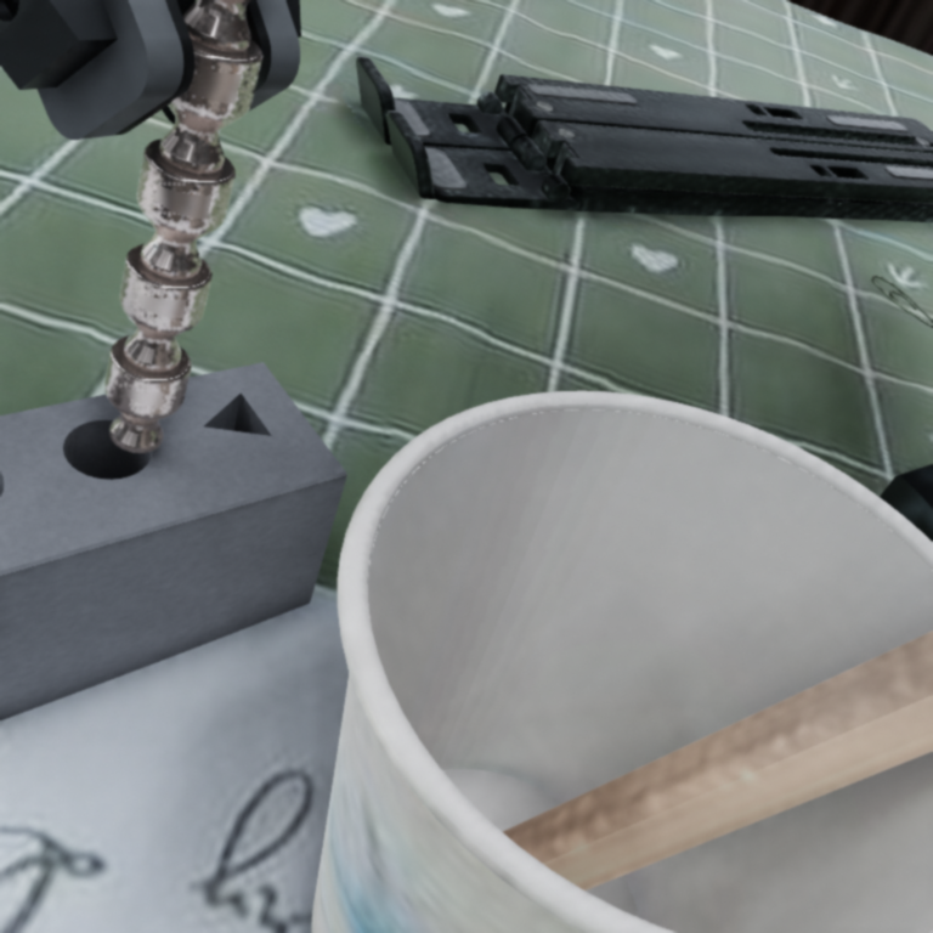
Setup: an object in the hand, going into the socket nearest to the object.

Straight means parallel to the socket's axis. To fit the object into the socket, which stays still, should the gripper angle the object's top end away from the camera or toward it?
Angle the top end 4 degrees toward the camera.

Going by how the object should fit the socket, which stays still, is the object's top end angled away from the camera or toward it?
The top end is angled 4 degrees away from the camera.

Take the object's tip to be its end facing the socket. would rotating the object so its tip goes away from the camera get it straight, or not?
yes

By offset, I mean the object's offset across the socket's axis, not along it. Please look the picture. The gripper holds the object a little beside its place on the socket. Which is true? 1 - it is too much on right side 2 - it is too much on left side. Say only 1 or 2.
1

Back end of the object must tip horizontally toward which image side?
Left
